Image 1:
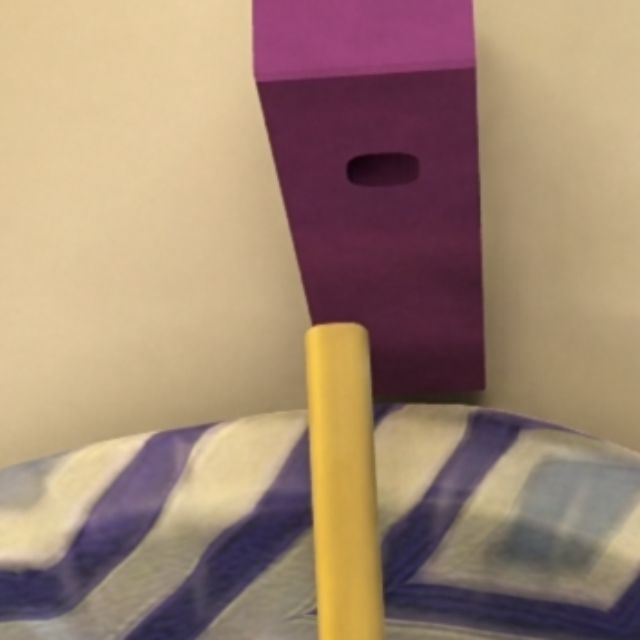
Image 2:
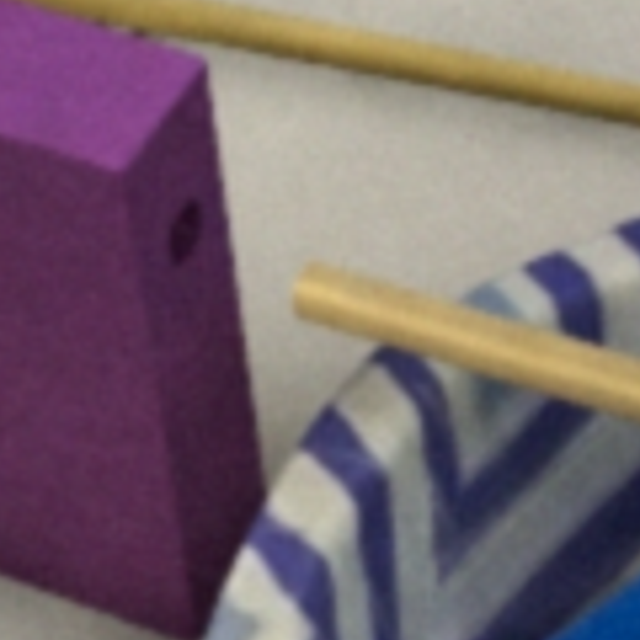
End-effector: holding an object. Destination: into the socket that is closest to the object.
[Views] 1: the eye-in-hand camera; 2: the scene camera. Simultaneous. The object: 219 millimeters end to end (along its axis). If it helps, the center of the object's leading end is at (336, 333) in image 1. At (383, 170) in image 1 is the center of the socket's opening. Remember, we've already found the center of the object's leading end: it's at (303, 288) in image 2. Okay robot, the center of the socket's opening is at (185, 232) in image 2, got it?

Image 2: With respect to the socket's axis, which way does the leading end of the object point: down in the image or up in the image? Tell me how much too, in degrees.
Down, 0.9°
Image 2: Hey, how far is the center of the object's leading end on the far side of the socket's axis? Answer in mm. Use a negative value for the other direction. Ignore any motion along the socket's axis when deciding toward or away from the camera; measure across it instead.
-4.7
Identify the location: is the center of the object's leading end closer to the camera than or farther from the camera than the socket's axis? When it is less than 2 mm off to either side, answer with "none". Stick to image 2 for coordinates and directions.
Closer
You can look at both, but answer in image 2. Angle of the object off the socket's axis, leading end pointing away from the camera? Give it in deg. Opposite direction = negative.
-0.7
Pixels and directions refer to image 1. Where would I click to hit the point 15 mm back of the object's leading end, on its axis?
(345, 512)
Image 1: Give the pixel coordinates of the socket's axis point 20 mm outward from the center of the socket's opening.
(391, 395)
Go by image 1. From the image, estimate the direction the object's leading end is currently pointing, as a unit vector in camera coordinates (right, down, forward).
[-0.04, -0.94, 0.33]
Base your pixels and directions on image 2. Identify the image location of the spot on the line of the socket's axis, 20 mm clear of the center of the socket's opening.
(366, 291)
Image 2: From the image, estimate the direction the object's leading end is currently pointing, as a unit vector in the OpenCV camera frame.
[-0.89, -0.24, 0.40]
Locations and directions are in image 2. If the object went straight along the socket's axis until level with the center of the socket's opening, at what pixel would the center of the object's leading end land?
(161, 241)
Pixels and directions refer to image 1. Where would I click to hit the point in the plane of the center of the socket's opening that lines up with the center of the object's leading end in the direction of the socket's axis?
(331, 158)
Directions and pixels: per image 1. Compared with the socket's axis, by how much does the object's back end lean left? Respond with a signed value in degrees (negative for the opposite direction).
-1.1
